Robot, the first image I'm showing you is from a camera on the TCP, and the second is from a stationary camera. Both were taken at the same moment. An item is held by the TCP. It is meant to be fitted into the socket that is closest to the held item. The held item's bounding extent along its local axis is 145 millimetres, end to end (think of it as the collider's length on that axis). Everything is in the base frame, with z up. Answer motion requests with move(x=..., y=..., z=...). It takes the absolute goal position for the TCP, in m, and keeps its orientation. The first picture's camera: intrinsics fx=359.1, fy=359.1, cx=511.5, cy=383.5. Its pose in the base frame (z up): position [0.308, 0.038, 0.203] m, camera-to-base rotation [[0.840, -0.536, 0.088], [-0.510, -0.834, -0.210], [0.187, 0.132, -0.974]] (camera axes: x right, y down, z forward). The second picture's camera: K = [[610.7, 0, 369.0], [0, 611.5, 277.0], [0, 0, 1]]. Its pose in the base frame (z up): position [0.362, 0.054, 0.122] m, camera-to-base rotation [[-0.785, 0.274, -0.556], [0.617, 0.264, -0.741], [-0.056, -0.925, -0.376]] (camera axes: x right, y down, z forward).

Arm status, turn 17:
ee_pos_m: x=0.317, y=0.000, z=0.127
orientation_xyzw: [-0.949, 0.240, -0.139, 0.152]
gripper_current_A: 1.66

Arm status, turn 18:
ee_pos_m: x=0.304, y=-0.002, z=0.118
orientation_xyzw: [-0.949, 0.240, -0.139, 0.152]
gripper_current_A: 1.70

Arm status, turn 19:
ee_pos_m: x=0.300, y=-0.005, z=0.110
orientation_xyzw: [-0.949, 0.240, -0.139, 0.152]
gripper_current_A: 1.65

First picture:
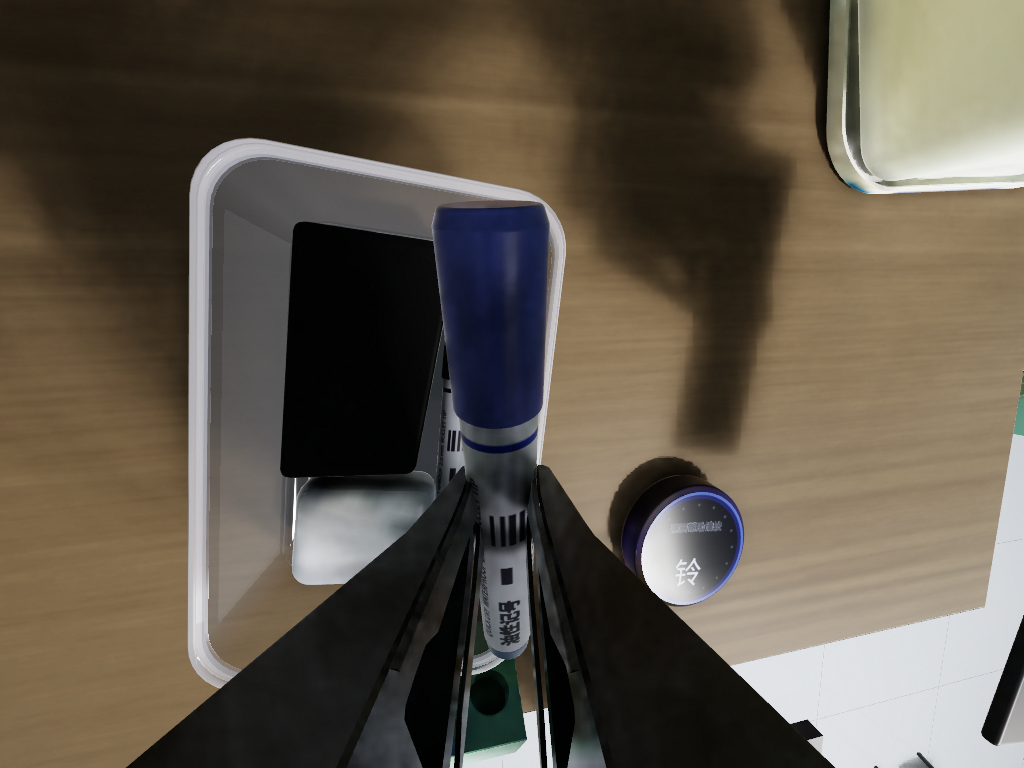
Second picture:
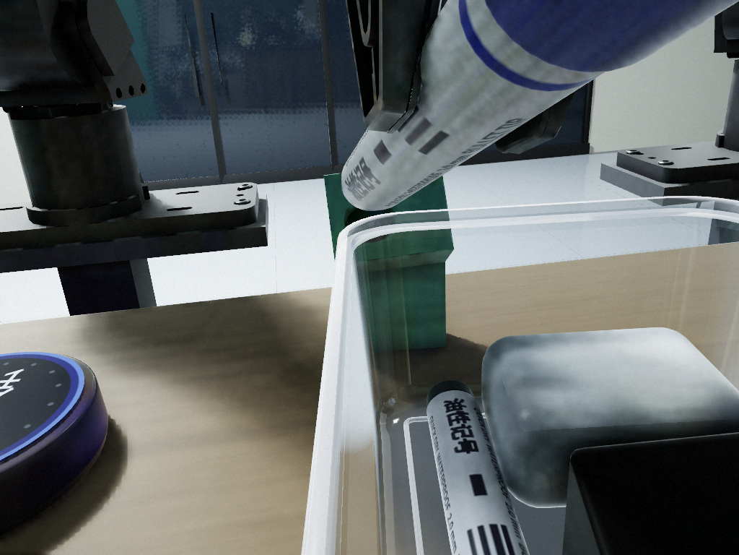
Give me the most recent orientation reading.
[-0.949, 0.240, -0.139, 0.152]
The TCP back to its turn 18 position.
move(x=0.304, y=-0.002, z=0.118)
